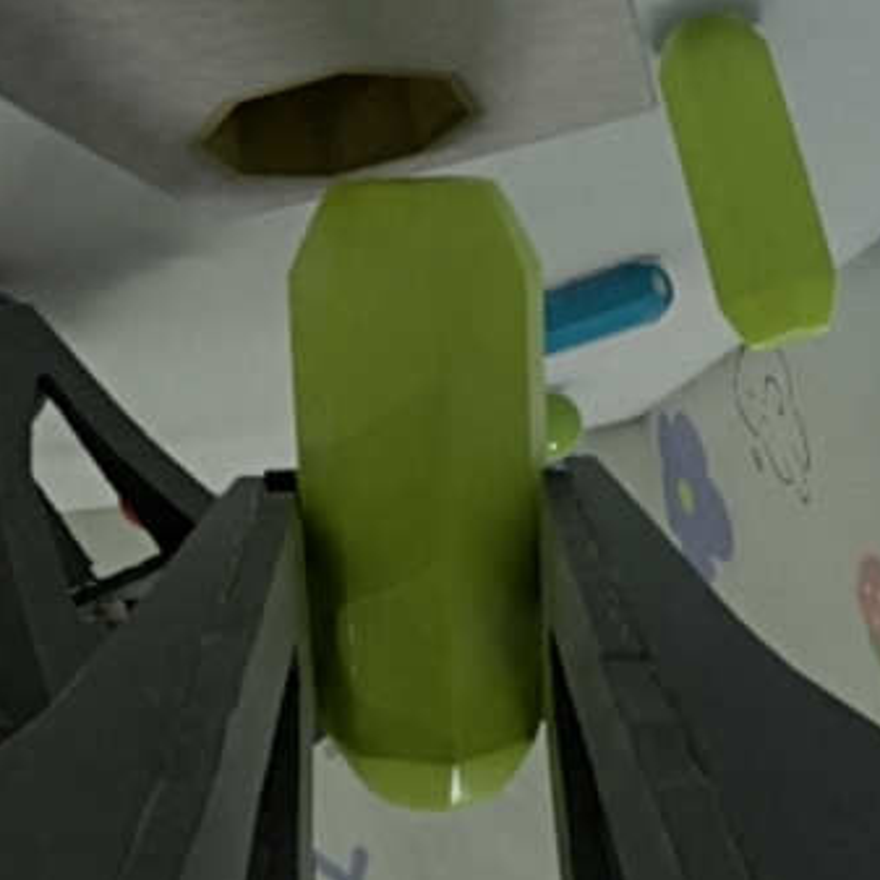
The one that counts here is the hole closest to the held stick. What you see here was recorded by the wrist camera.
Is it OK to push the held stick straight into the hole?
No. Tilt the held stick's rear end 8 deg right and 22 deg closer to the camera, pivoting on its leading end. Shift the held stick 5.2 mm left. Then slide it straight in.
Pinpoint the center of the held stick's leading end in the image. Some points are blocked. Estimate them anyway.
(413, 180)
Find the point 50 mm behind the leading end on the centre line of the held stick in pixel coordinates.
(437, 754)
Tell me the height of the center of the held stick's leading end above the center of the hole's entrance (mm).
5.1 mm
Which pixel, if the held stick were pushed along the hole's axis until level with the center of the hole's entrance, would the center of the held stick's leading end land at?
(402, 120)
